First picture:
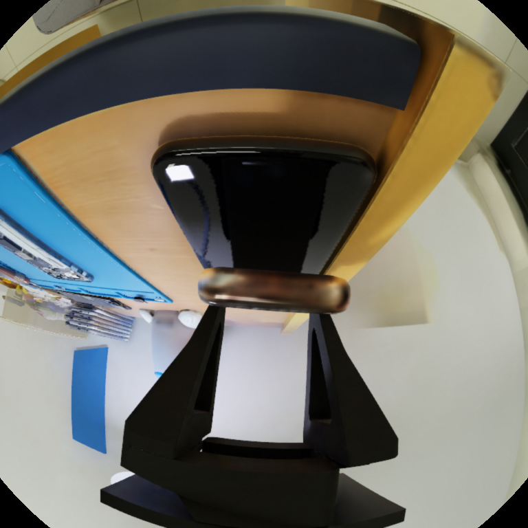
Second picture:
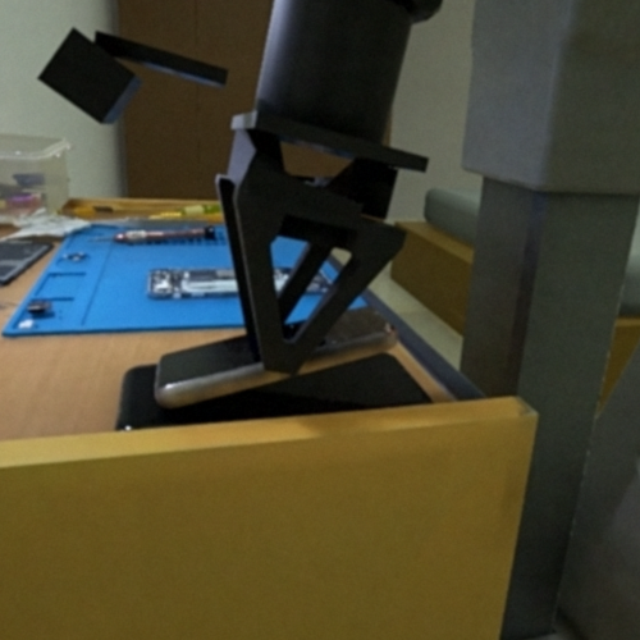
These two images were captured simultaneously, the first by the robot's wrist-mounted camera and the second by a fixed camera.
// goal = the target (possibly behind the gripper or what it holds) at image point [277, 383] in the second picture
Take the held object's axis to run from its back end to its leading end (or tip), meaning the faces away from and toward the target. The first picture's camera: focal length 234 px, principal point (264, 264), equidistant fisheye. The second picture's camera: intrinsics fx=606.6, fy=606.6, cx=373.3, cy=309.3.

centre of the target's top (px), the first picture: (261, 261)
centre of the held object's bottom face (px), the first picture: (269, 286)
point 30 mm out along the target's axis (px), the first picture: (259, 320)
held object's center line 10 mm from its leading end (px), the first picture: (268, 306)
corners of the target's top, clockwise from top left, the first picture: (140, 157), (387, 164), (304, 298), (218, 295)
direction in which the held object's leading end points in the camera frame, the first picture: [0.08, -0.98, 0.18]
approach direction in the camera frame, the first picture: [0.03, -0.92, 0.39]
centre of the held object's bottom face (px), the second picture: (279, 362)
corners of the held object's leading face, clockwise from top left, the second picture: (164, 375), (374, 321), (401, 349), (161, 413)
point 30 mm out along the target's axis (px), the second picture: (278, 325)
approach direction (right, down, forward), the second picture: [-0.07, 0.95, 0.31]
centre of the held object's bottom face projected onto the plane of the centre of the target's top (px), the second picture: (279, 387)
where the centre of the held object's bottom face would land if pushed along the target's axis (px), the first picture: (270, 261)
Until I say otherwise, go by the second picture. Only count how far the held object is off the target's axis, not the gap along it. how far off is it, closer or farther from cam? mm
closer, 4 mm
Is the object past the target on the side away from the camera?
No
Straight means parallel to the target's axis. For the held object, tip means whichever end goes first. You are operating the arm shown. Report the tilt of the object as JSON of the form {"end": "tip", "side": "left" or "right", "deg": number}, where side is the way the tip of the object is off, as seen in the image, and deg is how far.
{"end": "tip", "side": "right", "deg": 13}
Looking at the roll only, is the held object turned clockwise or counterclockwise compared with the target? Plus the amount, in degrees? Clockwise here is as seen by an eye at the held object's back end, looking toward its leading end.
clockwise, 1°
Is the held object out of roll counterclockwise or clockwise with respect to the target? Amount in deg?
clockwise, 1°
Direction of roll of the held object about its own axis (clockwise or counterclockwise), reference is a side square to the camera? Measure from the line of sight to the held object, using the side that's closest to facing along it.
counterclockwise
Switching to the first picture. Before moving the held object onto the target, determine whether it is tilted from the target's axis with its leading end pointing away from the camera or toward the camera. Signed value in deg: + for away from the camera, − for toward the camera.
-13
